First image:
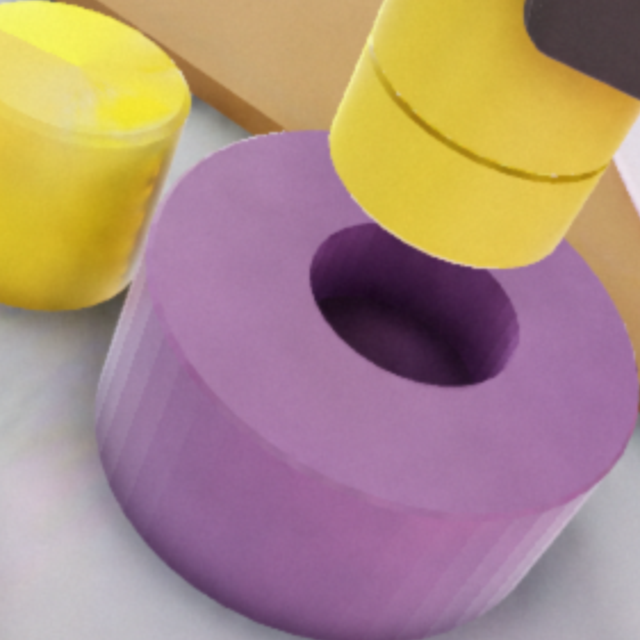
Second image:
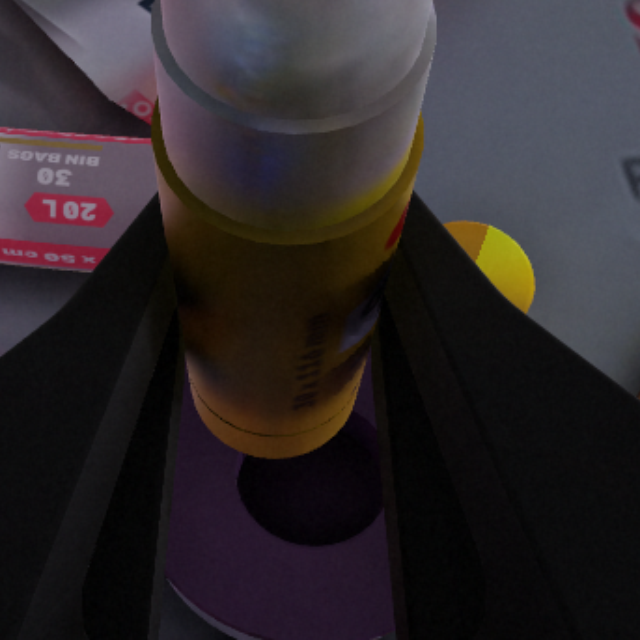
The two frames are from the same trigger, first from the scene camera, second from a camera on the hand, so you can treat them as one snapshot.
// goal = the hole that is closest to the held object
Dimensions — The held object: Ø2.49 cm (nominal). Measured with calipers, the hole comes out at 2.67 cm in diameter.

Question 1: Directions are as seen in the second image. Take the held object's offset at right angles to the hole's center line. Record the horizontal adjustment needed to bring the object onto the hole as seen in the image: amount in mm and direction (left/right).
8.7 mm right
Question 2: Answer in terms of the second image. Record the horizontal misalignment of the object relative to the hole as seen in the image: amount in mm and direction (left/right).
8.7 mm left
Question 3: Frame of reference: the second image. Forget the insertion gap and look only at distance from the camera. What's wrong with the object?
Too far from the camera.
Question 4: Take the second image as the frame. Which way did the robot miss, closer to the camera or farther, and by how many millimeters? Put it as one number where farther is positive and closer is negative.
+6.8 mm
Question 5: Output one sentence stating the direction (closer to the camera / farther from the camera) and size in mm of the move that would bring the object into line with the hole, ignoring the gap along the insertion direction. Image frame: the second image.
Move it 6.8 mm closer to the camera.
